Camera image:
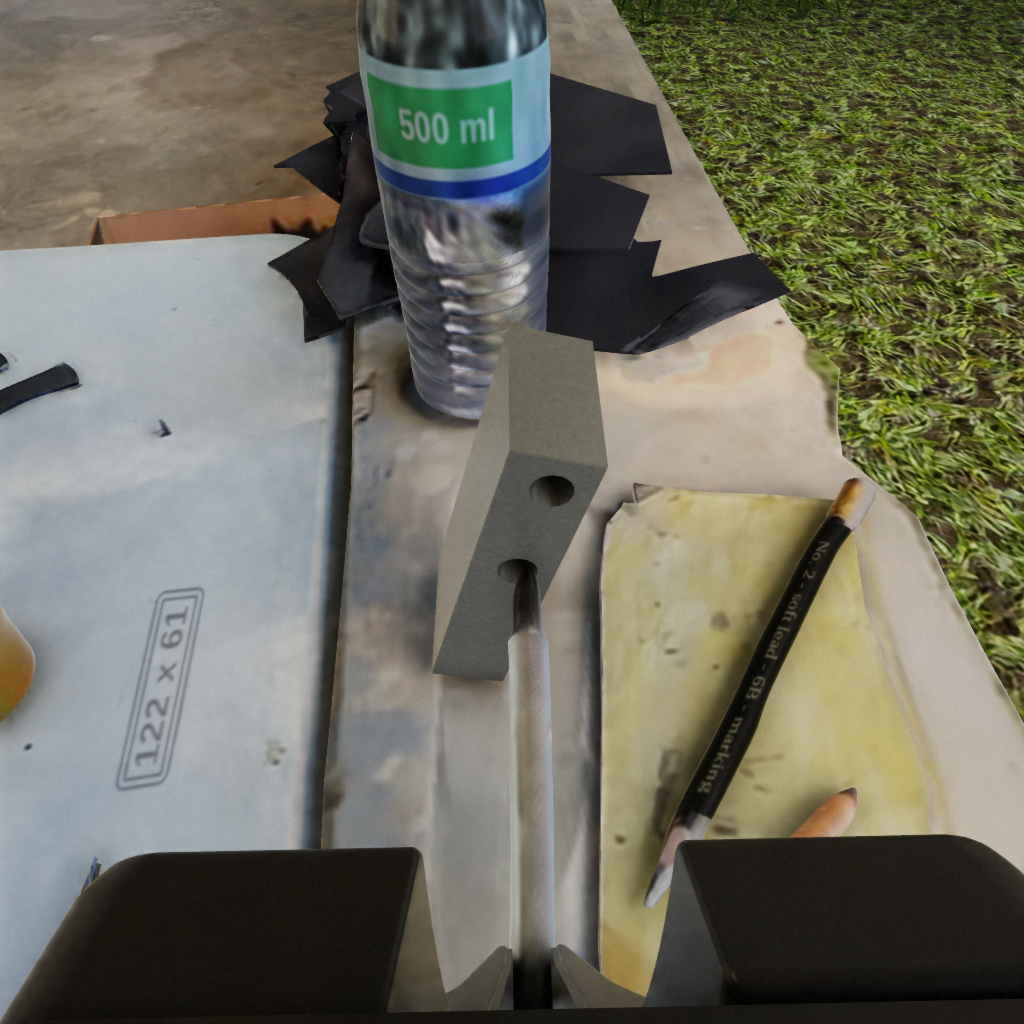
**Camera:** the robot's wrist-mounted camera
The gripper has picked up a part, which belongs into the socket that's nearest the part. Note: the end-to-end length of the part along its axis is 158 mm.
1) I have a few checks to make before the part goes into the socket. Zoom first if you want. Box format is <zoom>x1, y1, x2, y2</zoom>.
<zoom>420, 520, 600, 700</zoom>
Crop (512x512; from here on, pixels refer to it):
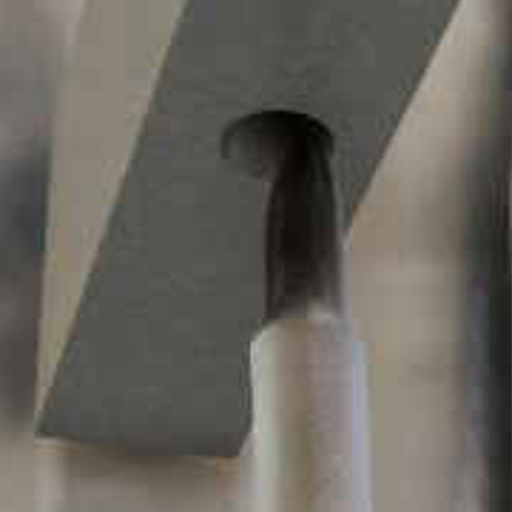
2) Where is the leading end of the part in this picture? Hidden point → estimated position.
(306, 147)
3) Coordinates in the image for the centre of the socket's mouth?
(276, 146)
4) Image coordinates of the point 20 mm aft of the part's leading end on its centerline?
(307, 321)
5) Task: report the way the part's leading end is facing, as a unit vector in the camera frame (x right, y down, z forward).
[0.01, -0.71, 0.70]
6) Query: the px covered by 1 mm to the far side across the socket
6.3
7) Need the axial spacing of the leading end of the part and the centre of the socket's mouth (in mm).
2 mm
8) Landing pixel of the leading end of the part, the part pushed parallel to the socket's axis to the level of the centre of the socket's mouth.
(306, 132)
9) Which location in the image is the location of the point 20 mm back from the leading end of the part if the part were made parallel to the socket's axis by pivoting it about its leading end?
(311, 329)
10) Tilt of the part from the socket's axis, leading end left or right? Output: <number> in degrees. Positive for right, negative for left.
+1
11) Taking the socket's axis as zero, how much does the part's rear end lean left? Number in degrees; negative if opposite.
+1
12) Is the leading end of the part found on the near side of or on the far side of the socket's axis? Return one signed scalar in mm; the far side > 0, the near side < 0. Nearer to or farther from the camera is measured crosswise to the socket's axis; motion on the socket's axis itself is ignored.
-2
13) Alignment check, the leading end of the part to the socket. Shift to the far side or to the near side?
far side
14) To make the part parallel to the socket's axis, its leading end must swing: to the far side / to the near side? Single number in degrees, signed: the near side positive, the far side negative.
+4
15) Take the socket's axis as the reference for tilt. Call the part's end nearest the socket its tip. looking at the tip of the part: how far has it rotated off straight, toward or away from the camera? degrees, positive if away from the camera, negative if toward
+4°
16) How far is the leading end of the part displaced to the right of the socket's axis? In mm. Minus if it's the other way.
+3
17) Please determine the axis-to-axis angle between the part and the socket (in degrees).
4°
